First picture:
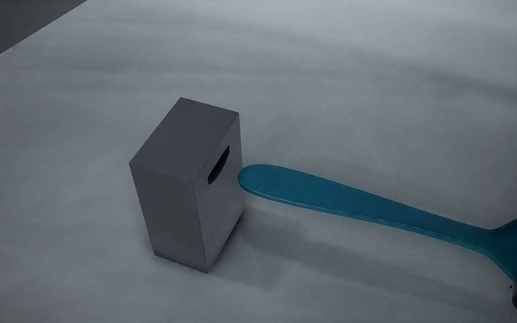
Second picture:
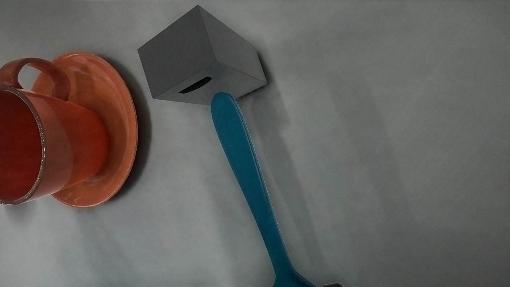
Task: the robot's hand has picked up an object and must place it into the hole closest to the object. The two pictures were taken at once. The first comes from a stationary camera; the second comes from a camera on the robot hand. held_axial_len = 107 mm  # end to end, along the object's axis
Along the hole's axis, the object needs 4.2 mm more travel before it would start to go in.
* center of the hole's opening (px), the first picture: (219, 166)
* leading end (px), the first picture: (239, 174)
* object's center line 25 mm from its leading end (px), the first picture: (318, 197)
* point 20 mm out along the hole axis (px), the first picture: (283, 185)
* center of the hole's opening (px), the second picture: (196, 85)
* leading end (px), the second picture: (218, 93)
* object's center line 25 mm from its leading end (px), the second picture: (242, 152)
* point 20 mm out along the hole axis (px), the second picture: (213, 136)
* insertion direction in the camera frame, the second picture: [-0.32, -0.95, 0.06]
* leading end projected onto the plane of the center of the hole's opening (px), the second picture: (215, 83)
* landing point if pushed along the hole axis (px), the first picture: (227, 170)
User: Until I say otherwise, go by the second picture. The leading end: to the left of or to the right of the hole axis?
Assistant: right
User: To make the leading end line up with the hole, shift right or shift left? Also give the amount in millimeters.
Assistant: 7 mm left
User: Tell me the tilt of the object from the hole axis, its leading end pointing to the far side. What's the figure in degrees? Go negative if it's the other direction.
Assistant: -1
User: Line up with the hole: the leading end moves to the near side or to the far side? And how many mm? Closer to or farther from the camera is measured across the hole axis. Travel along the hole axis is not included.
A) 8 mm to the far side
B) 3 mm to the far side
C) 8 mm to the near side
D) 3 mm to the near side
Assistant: D
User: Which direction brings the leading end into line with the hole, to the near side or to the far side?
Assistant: near side
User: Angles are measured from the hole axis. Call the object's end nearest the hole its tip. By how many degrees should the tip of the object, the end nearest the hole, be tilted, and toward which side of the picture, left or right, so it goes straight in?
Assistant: 3° to the right
